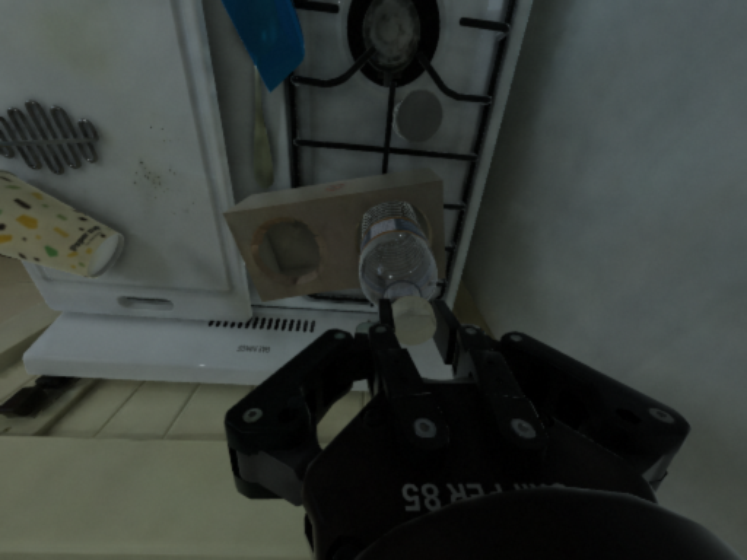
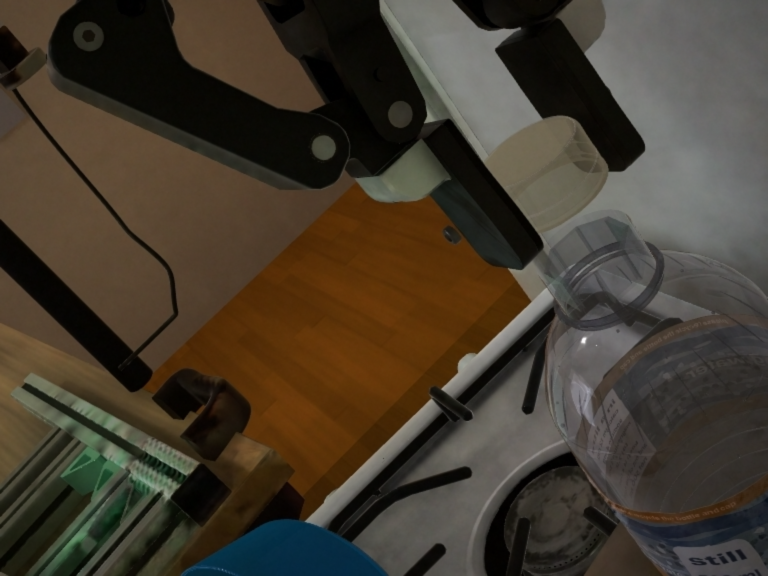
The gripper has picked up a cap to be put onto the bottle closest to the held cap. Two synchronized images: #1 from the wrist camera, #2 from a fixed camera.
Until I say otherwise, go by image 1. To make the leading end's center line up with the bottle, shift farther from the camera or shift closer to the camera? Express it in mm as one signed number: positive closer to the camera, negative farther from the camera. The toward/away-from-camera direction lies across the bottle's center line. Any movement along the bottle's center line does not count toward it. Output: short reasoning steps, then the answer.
Image 1: leading end at x=410, y=314, bottle at x=403, y=307
Image 2: leading end at x=554, y=195, bottle at x=585, y=249
Let g be the gap along the axis, d the offset away from image 1's camera, and s the offset to the right in image 1
s ≈ 3.5 mm
In image 1 it looks 5.3 mm out along the axis: 0.58 g + 0.81 d - 0.01 s = 5.3
In image 2 it looks 14.2 mm out along the axis: 0.85 g - 0.42 d + 0.33 s = 14.2
Solving: g = 13.7 mm, d = -3.3 mm
=> -3.3
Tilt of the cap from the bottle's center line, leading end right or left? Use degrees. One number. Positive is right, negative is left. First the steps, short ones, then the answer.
Leading end at x=410, y=314
10 mm back along its center line: x=412, y=324
If it were straight, that would be at x=412, y=325
The difference has a component of 0.4 px right
At about 1.74 px/mm, that's 0.4 / 1.74 = 0.2 mm
Its back end leans asin(0.2 / 10) = 1° that way, so its leading end points left
=> -1
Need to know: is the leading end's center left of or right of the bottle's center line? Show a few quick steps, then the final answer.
Leading end at x=410, y=314, bottle at x=403, y=307
Gap along the axis ≈ 13.8 mm
Pushed straight on, it lands at x=407, y=302
Its miss has a component of 5.3 px right
Scale that way ≈ 1.53 px/mm
Offset = 5.3 / 1.53 = 3.5 mm
=> Right
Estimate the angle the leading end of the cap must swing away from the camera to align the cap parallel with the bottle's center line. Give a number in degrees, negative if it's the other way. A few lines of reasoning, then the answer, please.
If it were straight, the cap would be seen about 37° from end-on
It's seen about 36° from end-on
Its back end leans 37 - 36 = 1° closer to the camera, so its leading end points farther from the camera
=> -1
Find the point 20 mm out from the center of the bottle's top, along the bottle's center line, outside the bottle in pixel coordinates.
x=406, y=326
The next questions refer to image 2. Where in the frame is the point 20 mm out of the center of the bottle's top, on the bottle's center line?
x=543, y=186
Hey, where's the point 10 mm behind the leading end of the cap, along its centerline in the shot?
x=532, y=162
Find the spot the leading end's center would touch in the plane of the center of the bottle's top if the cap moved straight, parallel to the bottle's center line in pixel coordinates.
x=582, y=238
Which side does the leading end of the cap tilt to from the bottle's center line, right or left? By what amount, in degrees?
0 degrees
